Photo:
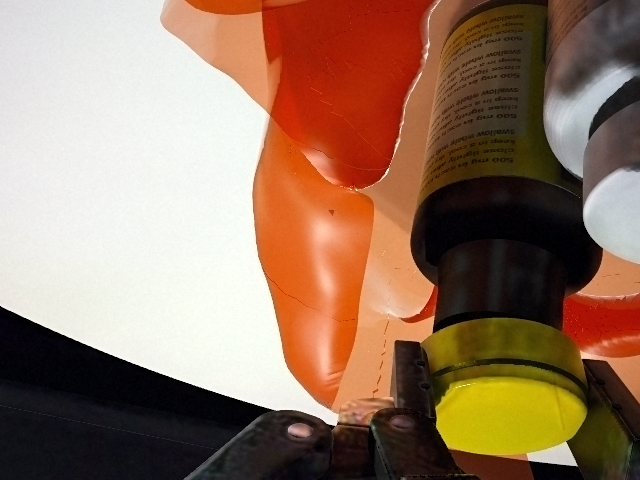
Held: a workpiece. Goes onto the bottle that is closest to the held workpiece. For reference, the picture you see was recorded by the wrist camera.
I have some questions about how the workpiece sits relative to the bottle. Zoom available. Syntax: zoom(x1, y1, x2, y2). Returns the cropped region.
zoom(390, 230, 640, 480)
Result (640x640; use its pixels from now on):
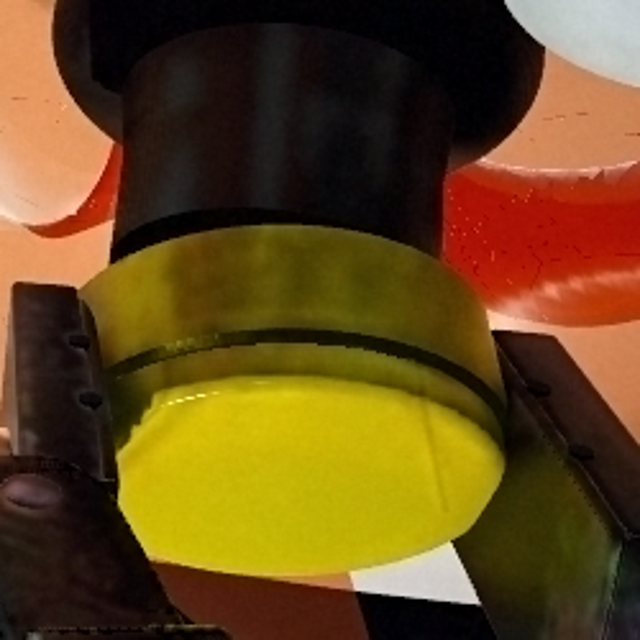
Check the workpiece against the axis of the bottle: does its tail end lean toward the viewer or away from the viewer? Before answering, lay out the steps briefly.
If it were straight, the workpiece would be seen about 66° from end-on
It's seen about 59° from end-on
Its tail end leans 66 - 59 = 7° toward the viewer, so its leading end points away from the viewer
So: Toward
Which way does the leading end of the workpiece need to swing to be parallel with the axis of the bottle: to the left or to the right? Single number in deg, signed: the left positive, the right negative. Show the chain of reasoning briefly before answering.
Leading end at (268, 343)
10 mm back along its center line: (276, 439)
If it were straight, that would be at (260, 443)
The difference has a component of 15.7 px to the right
At about 11.35 px/mm, that's 15.7 / 11.35 = 1.4 mm
Its tail end leans asin(1.4 / 10) = 8° that way, so its leading end points to the left
So: -8
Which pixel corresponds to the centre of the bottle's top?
(271, 285)
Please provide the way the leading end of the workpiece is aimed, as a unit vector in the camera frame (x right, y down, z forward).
[0.09, -0.76, 0.65]
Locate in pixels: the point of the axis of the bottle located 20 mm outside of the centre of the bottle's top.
(255, 485)
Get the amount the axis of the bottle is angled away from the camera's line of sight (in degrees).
64
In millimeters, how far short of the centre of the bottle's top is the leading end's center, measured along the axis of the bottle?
6.1 mm
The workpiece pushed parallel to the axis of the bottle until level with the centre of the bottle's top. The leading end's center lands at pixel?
(272, 285)
